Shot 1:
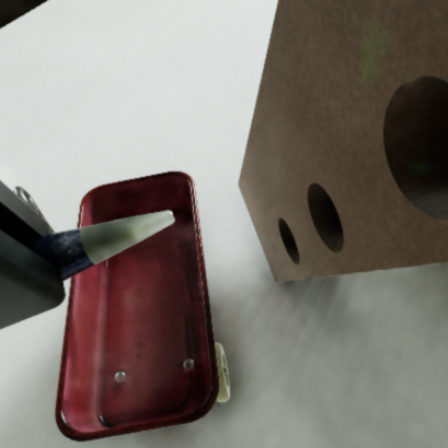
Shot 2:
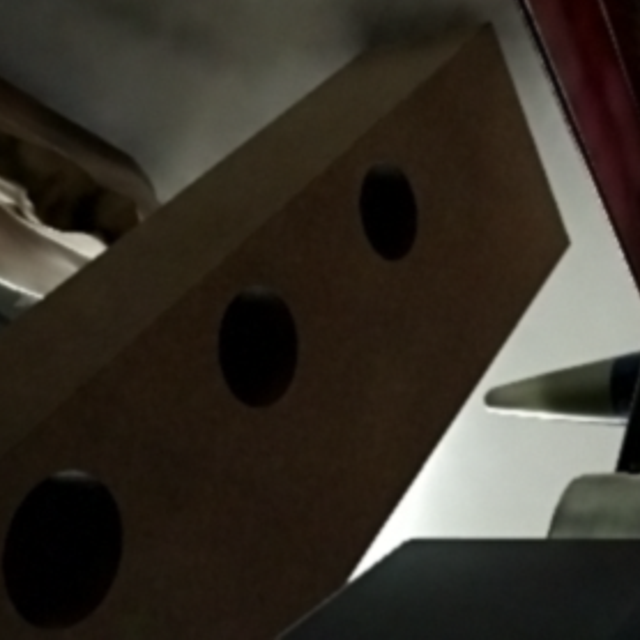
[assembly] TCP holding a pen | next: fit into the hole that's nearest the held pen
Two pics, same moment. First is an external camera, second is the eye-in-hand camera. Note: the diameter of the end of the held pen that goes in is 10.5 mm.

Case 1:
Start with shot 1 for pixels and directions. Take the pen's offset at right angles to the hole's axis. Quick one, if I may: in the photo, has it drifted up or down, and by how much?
Up, 11.6 mm
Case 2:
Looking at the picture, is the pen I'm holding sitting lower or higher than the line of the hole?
higher
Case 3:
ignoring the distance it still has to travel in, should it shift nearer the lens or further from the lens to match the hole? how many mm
nearer the lens, 3.4 mm
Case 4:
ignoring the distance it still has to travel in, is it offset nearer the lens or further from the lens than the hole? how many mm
further from the lens, 3.4 mm
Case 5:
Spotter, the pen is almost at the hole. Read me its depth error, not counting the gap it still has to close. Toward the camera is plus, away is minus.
-3.4 mm
